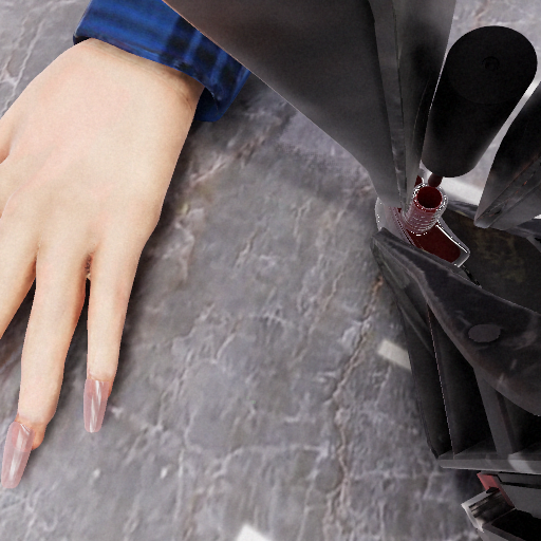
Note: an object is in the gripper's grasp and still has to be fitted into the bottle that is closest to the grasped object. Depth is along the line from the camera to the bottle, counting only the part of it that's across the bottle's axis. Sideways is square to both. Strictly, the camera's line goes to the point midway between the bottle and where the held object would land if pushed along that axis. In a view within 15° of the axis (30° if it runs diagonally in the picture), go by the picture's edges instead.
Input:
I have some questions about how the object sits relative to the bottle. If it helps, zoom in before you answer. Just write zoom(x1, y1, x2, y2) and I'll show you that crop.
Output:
zoom(390, 100, 510, 220)
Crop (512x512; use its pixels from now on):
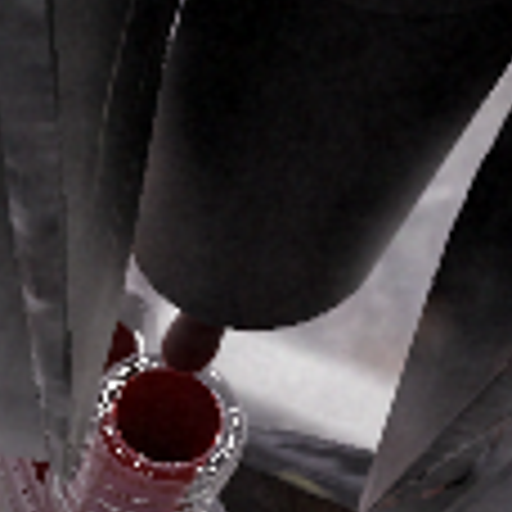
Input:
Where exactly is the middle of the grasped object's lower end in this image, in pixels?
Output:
(185, 353)
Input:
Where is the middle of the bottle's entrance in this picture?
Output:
(167, 416)
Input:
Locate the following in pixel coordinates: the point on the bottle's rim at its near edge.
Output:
(146, 458)
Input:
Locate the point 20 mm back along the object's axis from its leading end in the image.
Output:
(237, 242)
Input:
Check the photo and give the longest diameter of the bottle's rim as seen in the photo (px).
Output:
106
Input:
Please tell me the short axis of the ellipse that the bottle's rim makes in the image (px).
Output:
91
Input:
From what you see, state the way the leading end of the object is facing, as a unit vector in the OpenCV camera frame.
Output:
[0.20, 0.15, 0.97]
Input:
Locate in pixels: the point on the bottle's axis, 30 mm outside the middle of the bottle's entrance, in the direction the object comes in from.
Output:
(285, 173)
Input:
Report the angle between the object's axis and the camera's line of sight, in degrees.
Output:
21
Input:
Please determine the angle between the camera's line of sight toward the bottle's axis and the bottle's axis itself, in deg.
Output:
29
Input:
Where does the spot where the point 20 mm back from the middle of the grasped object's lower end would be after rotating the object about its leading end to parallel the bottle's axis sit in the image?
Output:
(261, 195)
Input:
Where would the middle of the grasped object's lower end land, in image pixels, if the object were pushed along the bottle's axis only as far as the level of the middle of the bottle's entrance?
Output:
(182, 360)
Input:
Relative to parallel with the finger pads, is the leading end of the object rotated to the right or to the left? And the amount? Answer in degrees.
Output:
4° left
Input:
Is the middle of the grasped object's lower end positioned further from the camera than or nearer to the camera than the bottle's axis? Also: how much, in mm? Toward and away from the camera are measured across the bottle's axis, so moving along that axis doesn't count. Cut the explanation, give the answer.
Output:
5 mm further
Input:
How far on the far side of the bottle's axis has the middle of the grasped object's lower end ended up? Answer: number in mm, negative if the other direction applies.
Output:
5
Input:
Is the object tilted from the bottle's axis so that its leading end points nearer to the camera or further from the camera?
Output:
Further
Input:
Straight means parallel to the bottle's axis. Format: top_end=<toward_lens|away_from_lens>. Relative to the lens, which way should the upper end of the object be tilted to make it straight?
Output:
top_end=away_from_lens
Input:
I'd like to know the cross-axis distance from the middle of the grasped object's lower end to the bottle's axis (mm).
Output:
5
